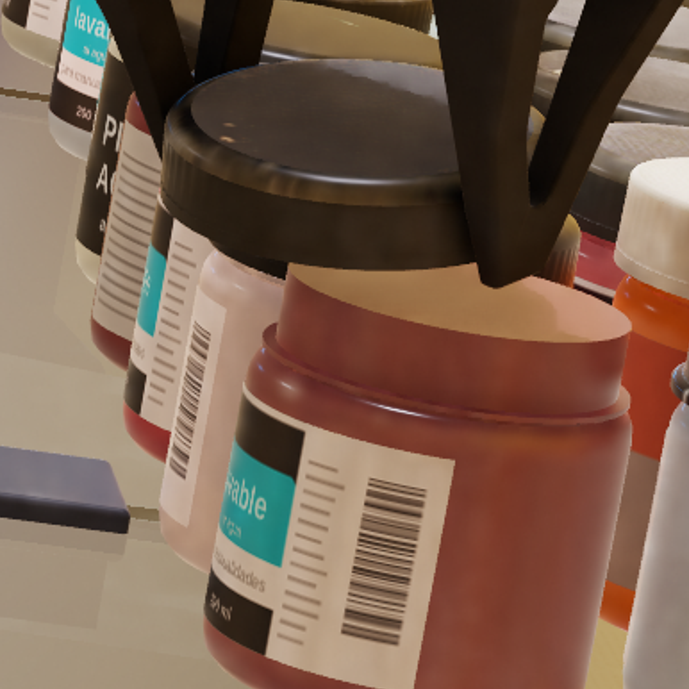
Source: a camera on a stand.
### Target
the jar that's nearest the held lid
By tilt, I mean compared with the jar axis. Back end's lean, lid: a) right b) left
b

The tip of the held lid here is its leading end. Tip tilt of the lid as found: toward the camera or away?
As found, the tip is tilted 9.6° away from the camera.

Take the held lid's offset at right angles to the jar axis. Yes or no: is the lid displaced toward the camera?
No

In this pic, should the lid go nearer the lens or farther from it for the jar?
Nearer

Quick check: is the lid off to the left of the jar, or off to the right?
It's off to the left.

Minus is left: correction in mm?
20.6 mm

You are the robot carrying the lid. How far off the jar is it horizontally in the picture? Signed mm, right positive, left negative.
-20.6 mm
